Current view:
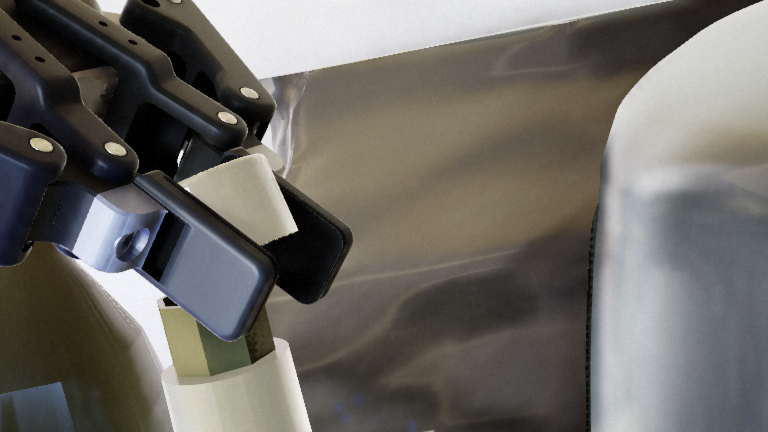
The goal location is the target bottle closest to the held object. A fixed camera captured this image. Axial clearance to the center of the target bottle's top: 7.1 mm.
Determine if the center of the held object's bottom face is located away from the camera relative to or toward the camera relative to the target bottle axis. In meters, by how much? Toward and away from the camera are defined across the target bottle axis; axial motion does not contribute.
toward, 0.0039 m
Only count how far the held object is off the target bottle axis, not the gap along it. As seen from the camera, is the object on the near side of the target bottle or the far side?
near
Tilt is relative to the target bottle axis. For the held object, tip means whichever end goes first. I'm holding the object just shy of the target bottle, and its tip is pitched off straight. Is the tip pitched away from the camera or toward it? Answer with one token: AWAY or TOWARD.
TOWARD
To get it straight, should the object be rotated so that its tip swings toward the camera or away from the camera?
Away from the camera
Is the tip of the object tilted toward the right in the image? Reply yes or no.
yes
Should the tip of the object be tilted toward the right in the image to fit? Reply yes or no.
no
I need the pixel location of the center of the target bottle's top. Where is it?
[206, 290]
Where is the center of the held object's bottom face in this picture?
[236, 256]
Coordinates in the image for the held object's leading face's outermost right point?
[298, 230]
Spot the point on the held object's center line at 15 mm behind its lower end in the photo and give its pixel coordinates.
[211, 196]
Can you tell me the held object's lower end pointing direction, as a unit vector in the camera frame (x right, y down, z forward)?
[0.39, 0.92, 0.00]
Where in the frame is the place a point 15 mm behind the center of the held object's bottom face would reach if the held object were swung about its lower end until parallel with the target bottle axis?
[221, 193]
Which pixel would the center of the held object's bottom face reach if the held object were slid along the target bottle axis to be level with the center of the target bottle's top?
[243, 285]
